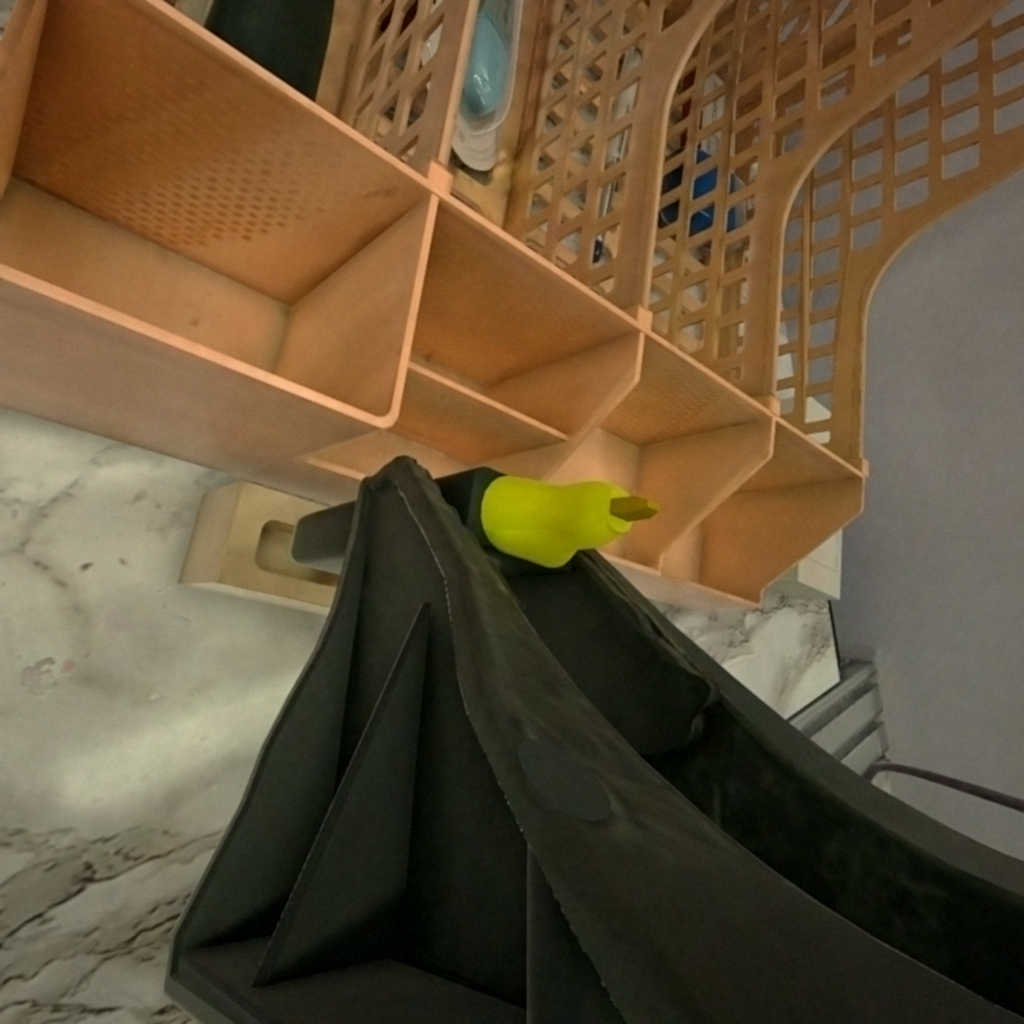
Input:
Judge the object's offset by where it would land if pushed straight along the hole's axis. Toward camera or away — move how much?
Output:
3 mm away from the camera.
